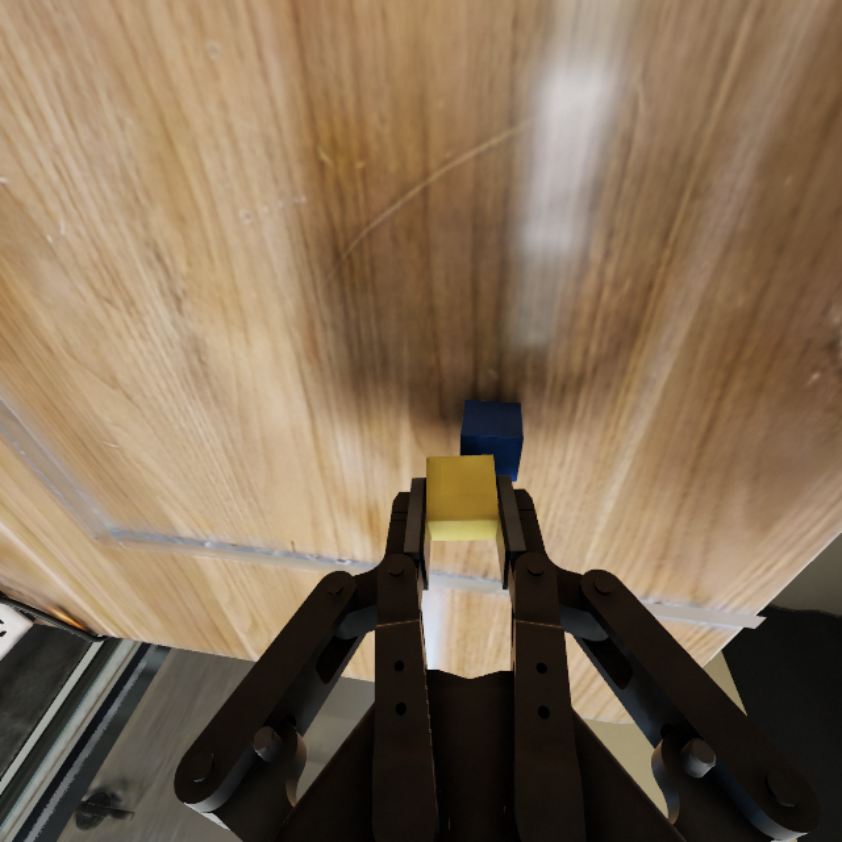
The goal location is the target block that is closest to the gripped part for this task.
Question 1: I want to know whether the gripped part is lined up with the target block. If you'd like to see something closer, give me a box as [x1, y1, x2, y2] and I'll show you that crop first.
[400, 400, 580, 580]
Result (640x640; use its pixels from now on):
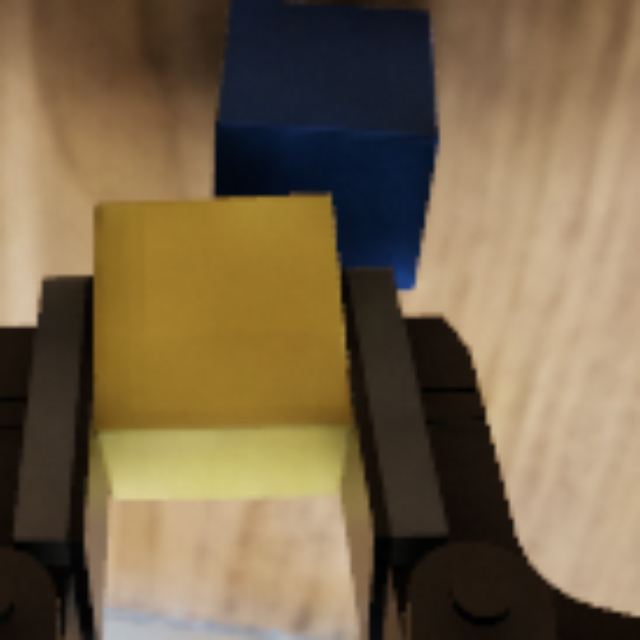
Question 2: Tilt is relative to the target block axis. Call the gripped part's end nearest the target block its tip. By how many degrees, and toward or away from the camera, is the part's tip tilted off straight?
20.0 degrees, toward the camera.
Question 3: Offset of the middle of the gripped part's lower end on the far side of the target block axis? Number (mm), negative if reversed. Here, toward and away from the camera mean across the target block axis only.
0.7
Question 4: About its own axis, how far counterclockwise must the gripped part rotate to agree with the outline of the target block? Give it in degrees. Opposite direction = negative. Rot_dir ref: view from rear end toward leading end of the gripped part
-2.3
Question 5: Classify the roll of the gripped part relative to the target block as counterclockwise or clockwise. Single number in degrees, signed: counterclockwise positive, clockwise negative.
2.3
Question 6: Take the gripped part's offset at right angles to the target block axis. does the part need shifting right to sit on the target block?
yes
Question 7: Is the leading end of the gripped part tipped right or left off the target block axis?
Left
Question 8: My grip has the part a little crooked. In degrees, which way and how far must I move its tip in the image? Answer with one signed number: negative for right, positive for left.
-7.1°
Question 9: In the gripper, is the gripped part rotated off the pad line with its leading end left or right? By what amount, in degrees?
0.2° left
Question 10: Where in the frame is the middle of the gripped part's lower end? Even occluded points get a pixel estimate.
(213,246)
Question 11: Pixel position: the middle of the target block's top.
(318,211)
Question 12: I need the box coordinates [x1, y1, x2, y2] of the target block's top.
[207, 121, 442, 295]
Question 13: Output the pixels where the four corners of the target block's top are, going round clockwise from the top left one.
(213,121), (442,138), (415,295), (207,276)
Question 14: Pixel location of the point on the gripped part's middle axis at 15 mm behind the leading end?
(219,370)
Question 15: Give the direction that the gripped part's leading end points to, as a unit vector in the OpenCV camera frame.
[0.01, -0.85, 0.53]
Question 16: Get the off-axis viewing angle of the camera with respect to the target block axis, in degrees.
43.5
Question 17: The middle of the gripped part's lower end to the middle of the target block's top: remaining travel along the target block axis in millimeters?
6.7 mm
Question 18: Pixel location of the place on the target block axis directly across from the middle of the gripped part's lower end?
(317,251)
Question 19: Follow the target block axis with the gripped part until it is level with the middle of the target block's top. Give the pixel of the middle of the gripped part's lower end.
(217,207)
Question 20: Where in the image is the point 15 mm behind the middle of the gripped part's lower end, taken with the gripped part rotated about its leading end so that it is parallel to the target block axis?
(202,344)
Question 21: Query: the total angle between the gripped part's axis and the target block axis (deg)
21.2
